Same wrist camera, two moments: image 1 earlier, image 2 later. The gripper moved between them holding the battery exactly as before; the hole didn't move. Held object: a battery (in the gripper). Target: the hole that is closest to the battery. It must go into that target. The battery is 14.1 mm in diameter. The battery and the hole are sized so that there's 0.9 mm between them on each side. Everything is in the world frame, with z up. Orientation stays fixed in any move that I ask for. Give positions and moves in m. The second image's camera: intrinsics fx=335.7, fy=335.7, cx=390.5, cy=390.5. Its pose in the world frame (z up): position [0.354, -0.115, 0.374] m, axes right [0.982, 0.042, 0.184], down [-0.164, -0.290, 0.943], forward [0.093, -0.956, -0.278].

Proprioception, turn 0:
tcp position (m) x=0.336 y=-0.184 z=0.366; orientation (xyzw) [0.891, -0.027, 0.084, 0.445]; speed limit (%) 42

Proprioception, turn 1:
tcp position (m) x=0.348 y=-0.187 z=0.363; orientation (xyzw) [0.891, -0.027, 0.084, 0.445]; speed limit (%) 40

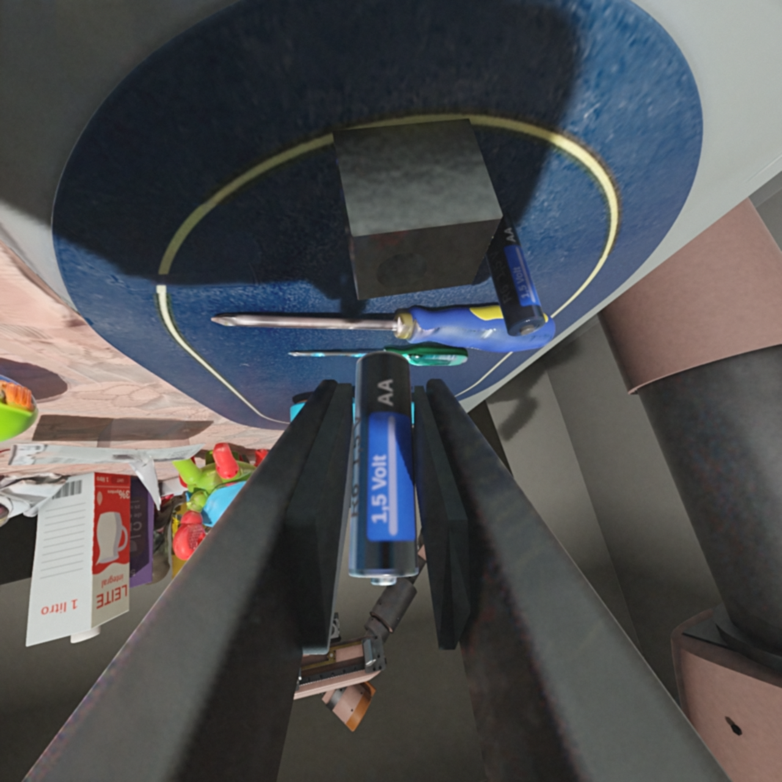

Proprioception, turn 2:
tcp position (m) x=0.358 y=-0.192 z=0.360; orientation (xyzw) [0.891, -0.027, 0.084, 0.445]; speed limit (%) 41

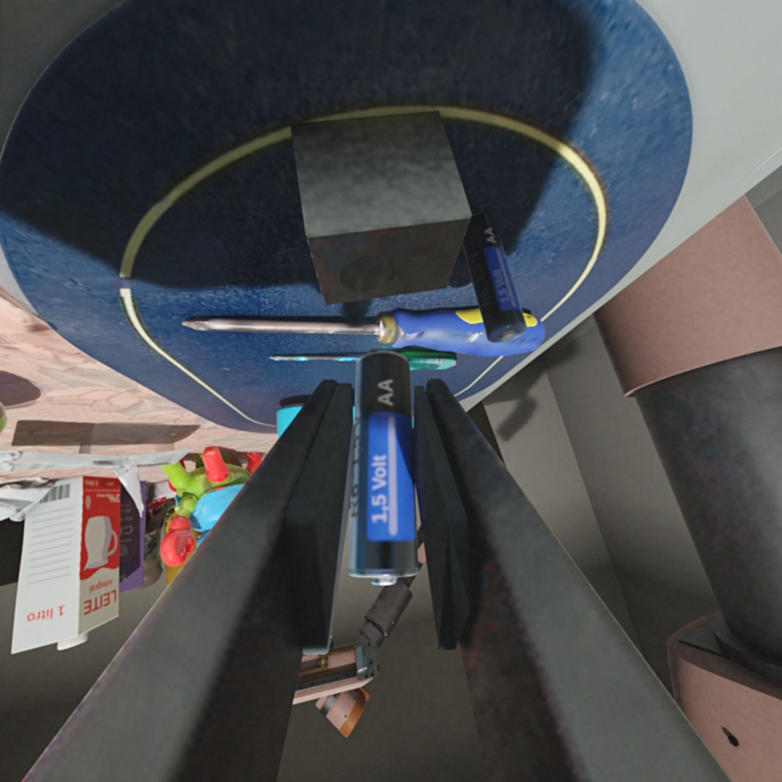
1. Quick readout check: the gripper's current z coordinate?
0.360 m
